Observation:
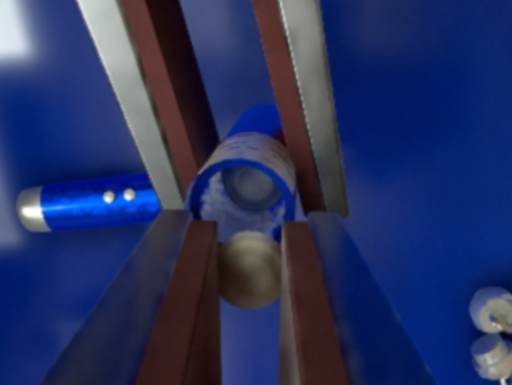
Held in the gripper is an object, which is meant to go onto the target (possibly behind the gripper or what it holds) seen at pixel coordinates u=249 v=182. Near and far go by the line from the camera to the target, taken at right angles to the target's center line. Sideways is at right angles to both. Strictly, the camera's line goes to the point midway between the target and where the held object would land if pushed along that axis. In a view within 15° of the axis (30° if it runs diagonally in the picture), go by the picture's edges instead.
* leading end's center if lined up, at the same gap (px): (234, 216)
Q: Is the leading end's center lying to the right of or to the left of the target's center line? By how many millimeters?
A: right, 3.8 mm
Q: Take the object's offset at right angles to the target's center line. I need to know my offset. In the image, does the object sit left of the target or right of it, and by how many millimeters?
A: Right of it, 3.8 mm
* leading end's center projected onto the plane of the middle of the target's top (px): (262, 224)
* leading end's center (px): (250, 266)
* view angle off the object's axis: 21 degrees
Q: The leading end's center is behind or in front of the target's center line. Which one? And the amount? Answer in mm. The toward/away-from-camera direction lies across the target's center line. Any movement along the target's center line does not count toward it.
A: behind, 5.1 mm
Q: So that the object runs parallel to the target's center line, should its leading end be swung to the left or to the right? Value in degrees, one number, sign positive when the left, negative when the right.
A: -4
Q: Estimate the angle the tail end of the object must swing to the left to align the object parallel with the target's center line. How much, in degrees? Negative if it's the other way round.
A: 4
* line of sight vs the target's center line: 14 degrees
